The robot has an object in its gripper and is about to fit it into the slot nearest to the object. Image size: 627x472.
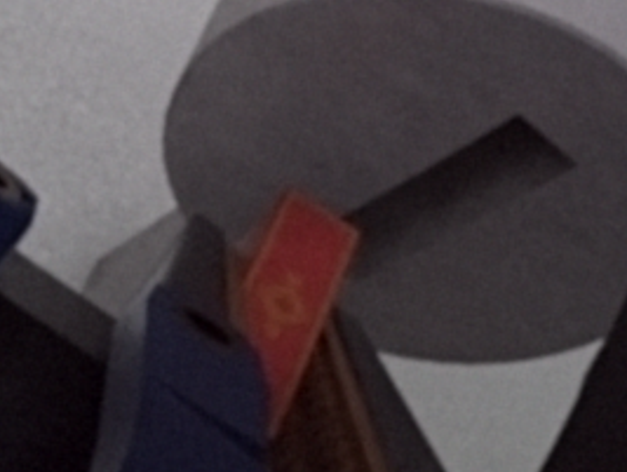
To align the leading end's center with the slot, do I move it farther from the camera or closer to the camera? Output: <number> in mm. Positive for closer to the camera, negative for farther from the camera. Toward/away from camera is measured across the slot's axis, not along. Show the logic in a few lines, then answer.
Leading end at (242, 293), slot at (425, 209)
Gap along the axis ≈ 17.0 mm
Pushed straight in, it lands at (278, 200)
Its miss has a component of 32.2 px farther from the camera
Scale that way ≈ 4.64 px/mm
Offset = 32.2 / 4.64 = 6.9 mm
Answer: 6.9
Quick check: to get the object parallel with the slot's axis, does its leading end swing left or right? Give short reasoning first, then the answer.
Leading end at (242, 293)
10 mm back along its center line: (215, 348)
If it were straight, that would be at (219, 353)
The difference has a component of 5.2 px left
At about 7.95 px/mm, that's 5.2 / 7.95 = 0.7 mm
Its tail end leans asin(0.7 / 10) = 4° that way, so its leading end points right
Answer: left
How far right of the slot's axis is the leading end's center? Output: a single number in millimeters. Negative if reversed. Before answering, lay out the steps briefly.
Leading end at (242, 293), slot at (425, 209)
Gap along the axis ≈ 17.0 mm
Pushed straight in, it lands at (278, 200)
Its miss has a component of 143.9 px left
Scale that way ≈ 7.22 px/mm
Offset = 143.9 / 7.22 = 19.9 mm
Answer: -19.9
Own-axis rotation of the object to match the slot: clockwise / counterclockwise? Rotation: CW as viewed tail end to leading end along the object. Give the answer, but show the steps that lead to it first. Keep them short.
Across its leading end, its midline runs from (210, 272) to (275, 314)
Matched to the slot, that would run from (214, 268) to (271, 317)
So it's rolled about 12° counterclockwise
Answer: clockwise
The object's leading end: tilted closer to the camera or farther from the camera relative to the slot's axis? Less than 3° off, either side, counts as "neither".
farther
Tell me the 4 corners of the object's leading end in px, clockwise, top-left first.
(289, 185), (361, 232), (204, 378), (144, 340)
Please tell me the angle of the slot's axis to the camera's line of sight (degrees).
49°
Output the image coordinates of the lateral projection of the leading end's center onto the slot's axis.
(401, 308)
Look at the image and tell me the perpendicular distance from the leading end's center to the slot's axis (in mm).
21.1 mm
